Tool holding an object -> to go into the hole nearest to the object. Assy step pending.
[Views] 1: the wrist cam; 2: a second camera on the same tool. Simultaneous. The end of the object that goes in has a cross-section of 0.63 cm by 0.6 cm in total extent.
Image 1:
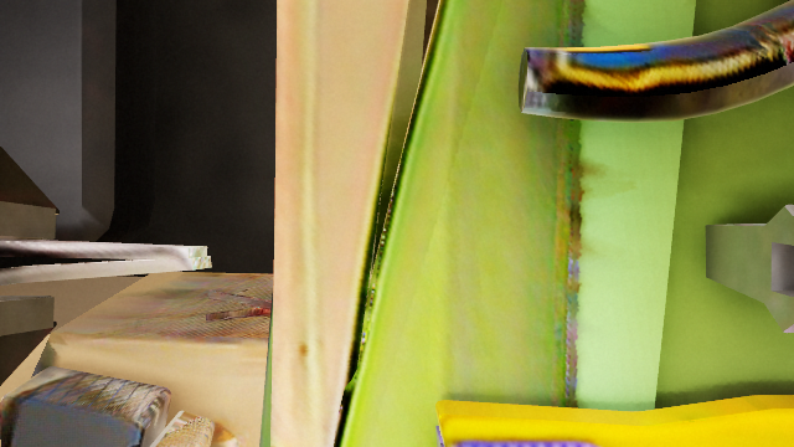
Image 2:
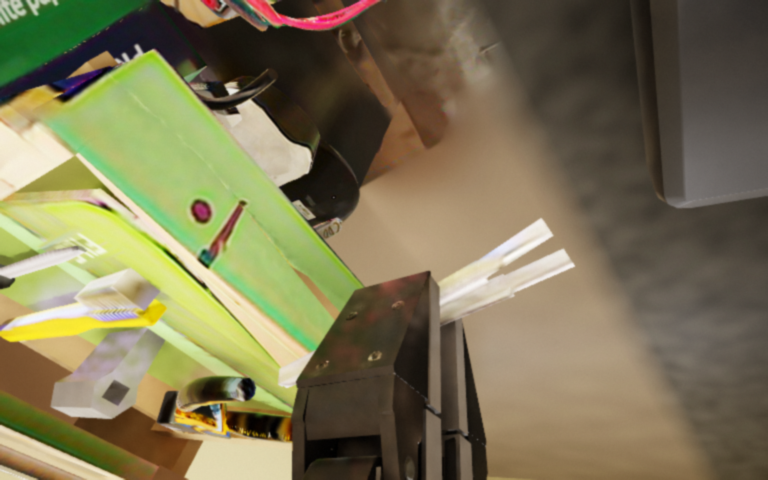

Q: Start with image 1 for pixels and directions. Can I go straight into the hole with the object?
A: No. Tilt the object's rear end 20.4 degrees toward the viewer, pivoting on its leading end. Turn it 3.1 degrees clockwise, as seen from its rear end. Move the object 4.4 mm toward the bottom of the picture and 6.0 mm toward the viewer. Then slide it straight in.
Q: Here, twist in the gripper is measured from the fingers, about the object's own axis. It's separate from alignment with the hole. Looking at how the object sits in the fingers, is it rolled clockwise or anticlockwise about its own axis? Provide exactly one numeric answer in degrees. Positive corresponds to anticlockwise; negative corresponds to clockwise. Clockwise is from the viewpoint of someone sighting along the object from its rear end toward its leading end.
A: -4.0
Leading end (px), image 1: [202, 258]
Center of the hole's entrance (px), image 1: [783, 269]
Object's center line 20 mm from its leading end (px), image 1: [105, 261]
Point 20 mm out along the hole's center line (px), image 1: [668, 272]
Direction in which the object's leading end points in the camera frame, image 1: [0.95, -0.04, -0.31]
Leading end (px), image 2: [282, 378]
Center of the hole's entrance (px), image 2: [116, 392]
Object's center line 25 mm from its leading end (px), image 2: [341, 350]
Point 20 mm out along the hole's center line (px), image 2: [139, 392]
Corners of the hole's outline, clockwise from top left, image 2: [114, 379], [130, 388], [118, 406], [101, 397]
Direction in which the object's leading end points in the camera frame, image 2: [-0.84, 0.46, 0.28]
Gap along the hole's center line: 99.5 mm
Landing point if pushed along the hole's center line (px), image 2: [132, 383]
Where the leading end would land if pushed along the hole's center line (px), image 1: [765, 244]
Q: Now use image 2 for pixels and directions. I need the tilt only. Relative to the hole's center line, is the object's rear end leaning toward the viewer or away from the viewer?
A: Away
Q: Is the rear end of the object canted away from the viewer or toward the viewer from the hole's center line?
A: Away
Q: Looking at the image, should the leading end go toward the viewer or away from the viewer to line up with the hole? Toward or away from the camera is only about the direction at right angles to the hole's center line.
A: Toward
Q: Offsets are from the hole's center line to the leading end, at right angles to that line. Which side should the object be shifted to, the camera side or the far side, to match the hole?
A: The camera side, 6.3 mm.
